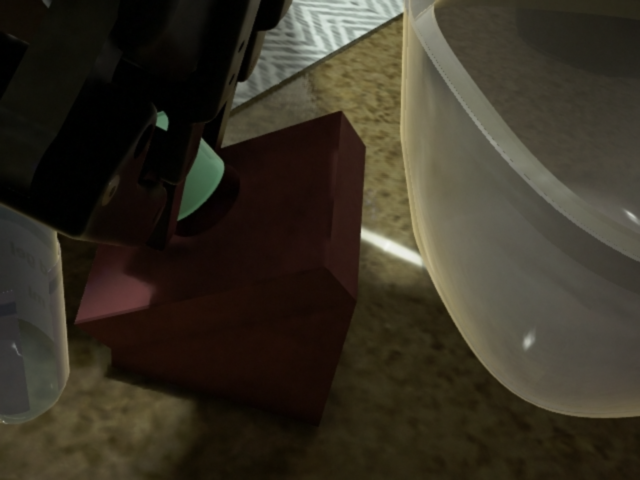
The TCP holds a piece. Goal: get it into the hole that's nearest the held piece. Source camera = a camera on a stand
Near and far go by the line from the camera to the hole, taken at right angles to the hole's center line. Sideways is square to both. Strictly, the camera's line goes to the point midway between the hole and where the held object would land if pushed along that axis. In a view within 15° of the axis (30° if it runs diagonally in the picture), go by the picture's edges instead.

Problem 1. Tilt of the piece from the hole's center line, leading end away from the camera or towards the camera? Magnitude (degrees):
13° towards
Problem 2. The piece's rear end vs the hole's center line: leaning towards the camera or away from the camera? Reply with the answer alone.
Away
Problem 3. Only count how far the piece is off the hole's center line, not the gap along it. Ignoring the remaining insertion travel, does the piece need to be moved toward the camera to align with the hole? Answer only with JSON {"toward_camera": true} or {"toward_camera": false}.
{"toward_camera": false}
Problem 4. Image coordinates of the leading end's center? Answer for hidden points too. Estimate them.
(191, 190)
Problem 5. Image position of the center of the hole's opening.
(201, 199)
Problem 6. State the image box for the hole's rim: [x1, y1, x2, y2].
[165, 163, 240, 236]
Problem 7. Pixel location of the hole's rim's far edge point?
(183, 180)
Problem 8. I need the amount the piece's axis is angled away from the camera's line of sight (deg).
67
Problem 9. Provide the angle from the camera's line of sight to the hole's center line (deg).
54
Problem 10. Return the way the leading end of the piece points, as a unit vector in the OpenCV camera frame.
[0.57, 0.63, 0.53]
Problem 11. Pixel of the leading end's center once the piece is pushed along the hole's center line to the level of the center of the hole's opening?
(205, 205)
